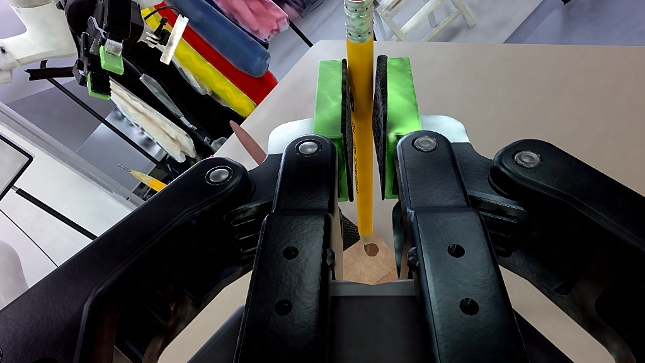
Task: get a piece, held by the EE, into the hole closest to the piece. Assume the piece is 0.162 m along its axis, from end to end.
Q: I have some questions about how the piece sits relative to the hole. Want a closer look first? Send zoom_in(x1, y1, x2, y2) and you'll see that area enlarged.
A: zoom_in(320, 200, 420, 300)
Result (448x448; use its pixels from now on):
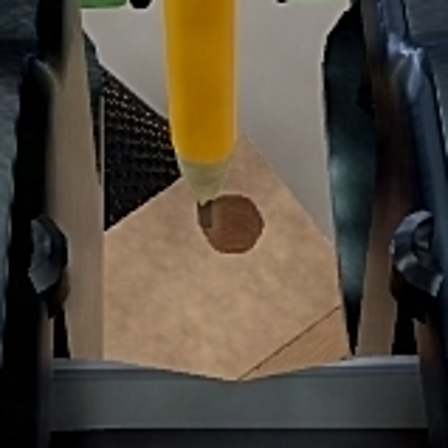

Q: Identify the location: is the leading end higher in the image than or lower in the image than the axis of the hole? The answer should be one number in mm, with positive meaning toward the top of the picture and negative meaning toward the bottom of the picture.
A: -1.6

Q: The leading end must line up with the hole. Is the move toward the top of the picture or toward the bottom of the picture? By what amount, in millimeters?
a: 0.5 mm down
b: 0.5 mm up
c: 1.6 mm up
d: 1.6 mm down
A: c

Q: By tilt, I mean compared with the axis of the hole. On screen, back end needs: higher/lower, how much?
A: Lower, 9°

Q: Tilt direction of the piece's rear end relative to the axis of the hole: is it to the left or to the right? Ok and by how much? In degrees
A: 1 degree right

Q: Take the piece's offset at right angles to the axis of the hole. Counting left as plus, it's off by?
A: 3.4 mm

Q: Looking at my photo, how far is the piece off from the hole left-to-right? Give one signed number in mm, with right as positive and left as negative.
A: -3.4 mm

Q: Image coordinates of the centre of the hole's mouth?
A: (232, 224)

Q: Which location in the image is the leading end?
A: (206, 225)

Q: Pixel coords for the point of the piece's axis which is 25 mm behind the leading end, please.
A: (203, 140)

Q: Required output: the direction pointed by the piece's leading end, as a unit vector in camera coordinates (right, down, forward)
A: [0.10, 0.54, 0.83]

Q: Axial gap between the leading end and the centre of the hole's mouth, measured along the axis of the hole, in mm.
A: Unclear when looking along the axis: roughly 0 to 9 mm. A look from the side would settle it.

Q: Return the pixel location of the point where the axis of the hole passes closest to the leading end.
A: (231, 213)

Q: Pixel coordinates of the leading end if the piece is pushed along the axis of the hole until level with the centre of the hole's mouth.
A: (206, 236)
